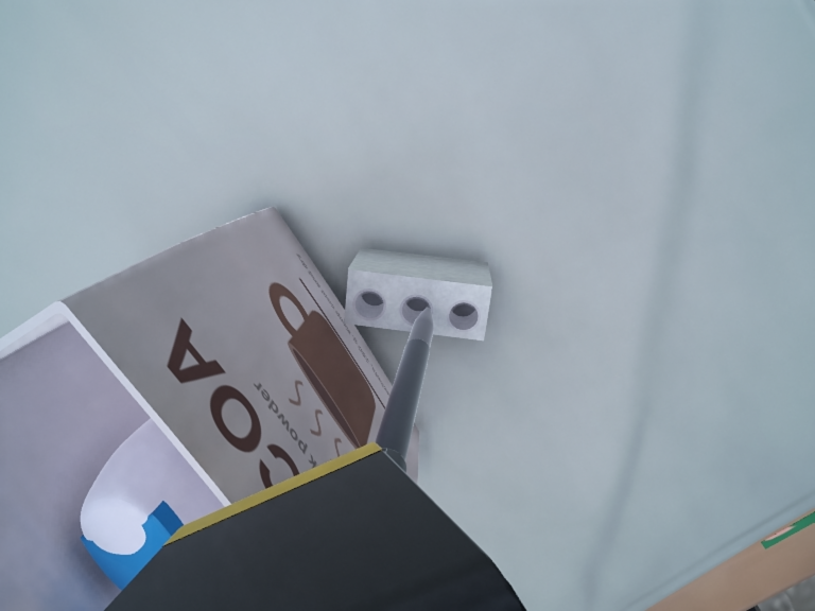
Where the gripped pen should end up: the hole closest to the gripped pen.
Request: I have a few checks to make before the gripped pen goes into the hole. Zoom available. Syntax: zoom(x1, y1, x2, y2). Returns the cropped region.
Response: zoom(370, 250, 480, 360)
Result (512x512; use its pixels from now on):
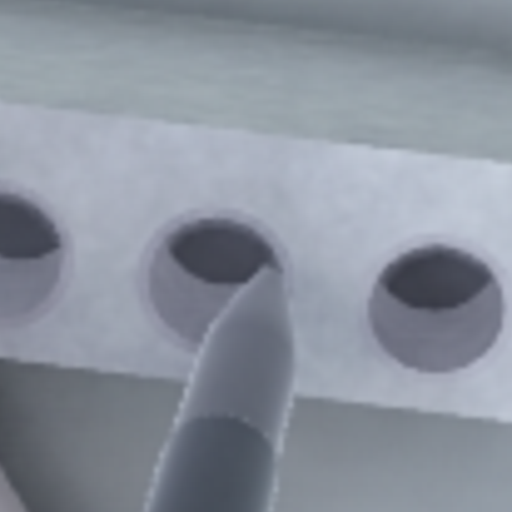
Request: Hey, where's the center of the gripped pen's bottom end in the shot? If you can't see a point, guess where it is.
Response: [274, 264]
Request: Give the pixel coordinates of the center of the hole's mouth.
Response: [215, 282]
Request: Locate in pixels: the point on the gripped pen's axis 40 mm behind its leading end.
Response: [223, 455]
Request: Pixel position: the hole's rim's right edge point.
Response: [282, 292]
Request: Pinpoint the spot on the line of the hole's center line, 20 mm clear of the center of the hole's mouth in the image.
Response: [200, 362]
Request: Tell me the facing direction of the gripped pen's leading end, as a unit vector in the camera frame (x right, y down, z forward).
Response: [0.13, -0.35, 0.93]
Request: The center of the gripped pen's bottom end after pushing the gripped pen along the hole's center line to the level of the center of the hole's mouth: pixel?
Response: [275, 258]
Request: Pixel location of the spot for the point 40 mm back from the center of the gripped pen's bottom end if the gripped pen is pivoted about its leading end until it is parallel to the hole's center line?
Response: [252, 436]
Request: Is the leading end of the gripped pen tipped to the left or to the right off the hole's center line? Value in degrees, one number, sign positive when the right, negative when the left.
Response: 2.8
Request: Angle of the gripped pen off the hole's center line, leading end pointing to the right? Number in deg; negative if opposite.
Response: 2.8
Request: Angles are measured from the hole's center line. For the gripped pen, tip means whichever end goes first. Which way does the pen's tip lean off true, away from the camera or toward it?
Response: Toward
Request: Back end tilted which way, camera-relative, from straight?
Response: Away from the camera.
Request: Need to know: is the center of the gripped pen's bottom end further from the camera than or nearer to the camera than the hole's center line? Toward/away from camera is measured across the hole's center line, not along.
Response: nearer
